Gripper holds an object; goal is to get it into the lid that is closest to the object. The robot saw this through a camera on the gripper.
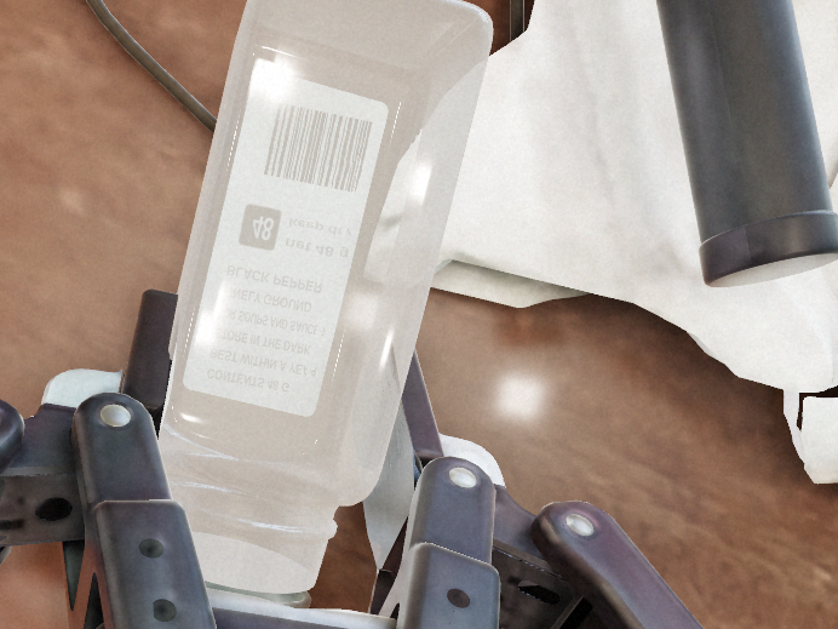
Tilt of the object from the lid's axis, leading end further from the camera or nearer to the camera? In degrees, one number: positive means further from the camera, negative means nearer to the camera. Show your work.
If it were straight, the object would be seen about 82° from end-on
It's seen about 76° from end-on
Its rear end leans 82 - 76 = 6° nearer to the camera, so its leading end points further from the camera
Answer: 6
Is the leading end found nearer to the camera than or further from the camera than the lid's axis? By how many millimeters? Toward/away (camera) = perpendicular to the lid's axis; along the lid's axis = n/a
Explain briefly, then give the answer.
Leading end at (226, 560), lid at (199, 569)
Gap along the axis ≈ 2.5 mm
Pushed straight in, it lands at (223, 573)
Its miss has a component of 2.5 px further from the camera
Scale that way ≈ 0.78 px/mm
Offset = 2.5 / 0.78 = 3.2 mm
Answer: Further, 3.2 mm
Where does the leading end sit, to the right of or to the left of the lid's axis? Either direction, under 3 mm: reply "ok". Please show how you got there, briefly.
Leading end at (226, 560), lid at (199, 569)
Gap along the axis ≈ 2.5 mm
Pushed straight in, it lands at (223, 573)
Its miss has a component of 24.6 px to the right
Scale that way ≈ 5.08 px/mm
Offset = 24.6 / 5.08 = 4.8 mm
Answer: Right
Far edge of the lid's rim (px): (204, 555)
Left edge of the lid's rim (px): (93, 543)
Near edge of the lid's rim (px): (193, 588)
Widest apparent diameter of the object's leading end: 183 px
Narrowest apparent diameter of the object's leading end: 45 px
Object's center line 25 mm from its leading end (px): (256, 439)
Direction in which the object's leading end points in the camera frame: [-0.23, 0.97, 0.09]
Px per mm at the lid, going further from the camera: 0.8
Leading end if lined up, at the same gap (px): (202, 557)
